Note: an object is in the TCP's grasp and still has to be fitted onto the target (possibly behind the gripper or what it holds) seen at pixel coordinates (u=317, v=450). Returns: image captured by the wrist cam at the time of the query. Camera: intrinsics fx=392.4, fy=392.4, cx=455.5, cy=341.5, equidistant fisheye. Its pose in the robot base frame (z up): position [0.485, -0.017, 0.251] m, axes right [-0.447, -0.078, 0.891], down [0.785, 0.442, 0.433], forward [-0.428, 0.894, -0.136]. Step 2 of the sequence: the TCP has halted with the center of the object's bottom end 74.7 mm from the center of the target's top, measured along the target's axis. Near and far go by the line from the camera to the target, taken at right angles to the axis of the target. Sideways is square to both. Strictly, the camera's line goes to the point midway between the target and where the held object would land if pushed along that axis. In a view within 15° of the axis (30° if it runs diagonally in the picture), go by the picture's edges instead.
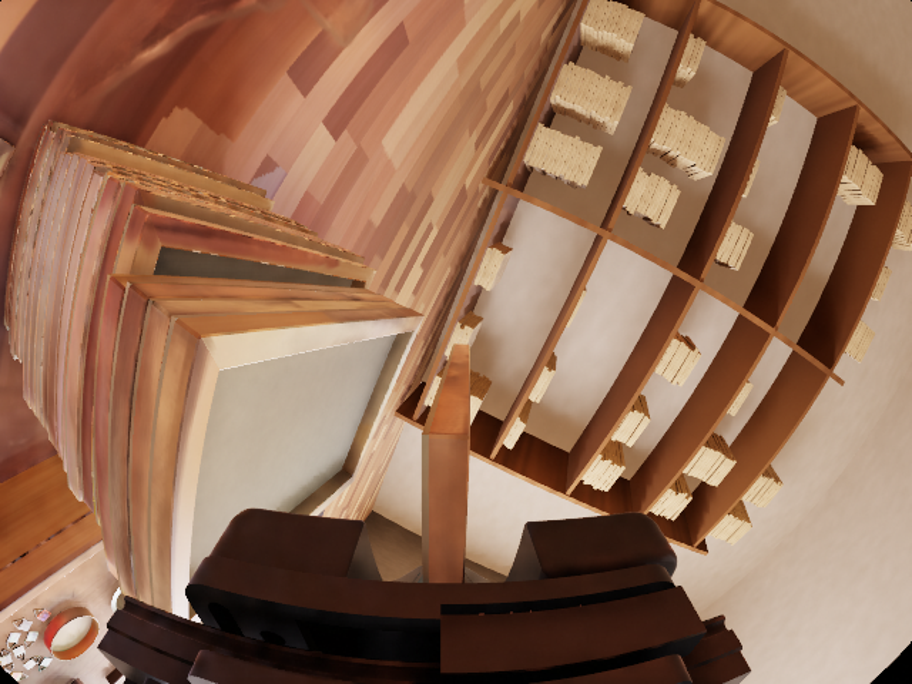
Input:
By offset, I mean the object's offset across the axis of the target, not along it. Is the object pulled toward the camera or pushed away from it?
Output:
pushed

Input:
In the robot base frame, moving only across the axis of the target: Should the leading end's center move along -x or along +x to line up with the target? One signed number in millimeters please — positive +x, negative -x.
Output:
14.1

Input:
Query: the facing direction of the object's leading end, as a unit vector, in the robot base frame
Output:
[0.41, 0.09, -0.91]

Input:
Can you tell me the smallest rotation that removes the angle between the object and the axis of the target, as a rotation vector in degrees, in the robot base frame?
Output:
[-5, 24, 0]

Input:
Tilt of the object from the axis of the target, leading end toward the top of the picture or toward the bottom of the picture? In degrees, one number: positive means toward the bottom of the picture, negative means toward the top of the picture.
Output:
25

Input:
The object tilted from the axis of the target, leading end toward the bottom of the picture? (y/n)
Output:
Yes

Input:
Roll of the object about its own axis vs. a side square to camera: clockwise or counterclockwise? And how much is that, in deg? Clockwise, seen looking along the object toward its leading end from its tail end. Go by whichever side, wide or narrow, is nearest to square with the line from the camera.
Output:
29° counterclockwise

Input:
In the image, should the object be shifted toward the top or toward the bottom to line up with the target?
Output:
Toward the bottom

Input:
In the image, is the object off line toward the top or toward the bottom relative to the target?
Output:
Toward the top
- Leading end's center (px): (443, 496)
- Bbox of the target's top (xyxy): [174, 314, 425, 645]
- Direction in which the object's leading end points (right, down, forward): [-1.00, -0.03, 0.03]
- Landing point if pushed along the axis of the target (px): (337, 438)
